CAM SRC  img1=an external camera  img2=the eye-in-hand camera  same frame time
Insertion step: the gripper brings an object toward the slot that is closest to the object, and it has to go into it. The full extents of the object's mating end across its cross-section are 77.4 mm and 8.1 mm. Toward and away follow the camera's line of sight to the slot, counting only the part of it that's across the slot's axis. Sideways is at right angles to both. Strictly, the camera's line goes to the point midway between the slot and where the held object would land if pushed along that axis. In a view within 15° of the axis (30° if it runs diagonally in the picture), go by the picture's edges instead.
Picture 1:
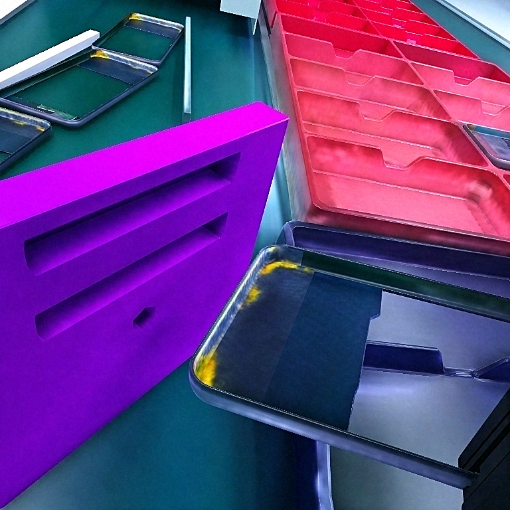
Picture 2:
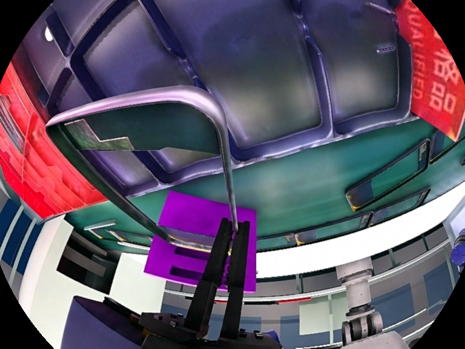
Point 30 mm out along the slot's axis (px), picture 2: (211, 248)
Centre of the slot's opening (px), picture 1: (148, 268)
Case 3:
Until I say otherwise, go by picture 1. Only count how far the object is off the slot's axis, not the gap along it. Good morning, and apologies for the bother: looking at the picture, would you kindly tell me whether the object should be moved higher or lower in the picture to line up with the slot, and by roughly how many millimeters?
Lower, by 7.3 mm
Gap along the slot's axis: 3.00 cm
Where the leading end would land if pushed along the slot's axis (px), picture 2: (200, 255)
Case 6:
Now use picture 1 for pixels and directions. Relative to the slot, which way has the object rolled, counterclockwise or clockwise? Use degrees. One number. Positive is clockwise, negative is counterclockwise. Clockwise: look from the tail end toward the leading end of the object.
4
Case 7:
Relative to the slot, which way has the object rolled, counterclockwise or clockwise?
Clockwise
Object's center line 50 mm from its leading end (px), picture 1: (383, 345)
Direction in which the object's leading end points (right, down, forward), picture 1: [-0.95, -0.23, 0.22]
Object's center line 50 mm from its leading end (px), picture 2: (191, 236)
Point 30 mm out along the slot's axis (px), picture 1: (212, 318)
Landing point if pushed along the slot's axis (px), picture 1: (166, 255)
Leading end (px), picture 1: (229, 303)
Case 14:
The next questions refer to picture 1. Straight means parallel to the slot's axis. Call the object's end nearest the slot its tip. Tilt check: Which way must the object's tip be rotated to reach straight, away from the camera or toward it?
The tip must be rotated 4° away from the camera.
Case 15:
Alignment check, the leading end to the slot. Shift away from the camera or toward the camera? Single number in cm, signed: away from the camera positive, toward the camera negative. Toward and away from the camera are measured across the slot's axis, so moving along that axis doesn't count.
-0.40
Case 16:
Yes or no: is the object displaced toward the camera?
No
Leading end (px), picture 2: (204, 248)
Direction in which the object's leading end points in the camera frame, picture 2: [0.06, 0.58, 0.81]
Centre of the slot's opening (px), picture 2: (207, 255)
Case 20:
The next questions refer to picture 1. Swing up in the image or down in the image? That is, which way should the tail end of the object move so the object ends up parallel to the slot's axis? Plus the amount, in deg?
Down, 21°
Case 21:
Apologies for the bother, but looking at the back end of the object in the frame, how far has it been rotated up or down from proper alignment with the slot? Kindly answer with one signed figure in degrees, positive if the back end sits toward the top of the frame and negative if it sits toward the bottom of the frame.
+21°
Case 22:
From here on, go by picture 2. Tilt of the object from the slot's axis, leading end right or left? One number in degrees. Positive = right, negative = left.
15
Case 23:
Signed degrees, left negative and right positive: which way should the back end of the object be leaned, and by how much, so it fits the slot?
+15°
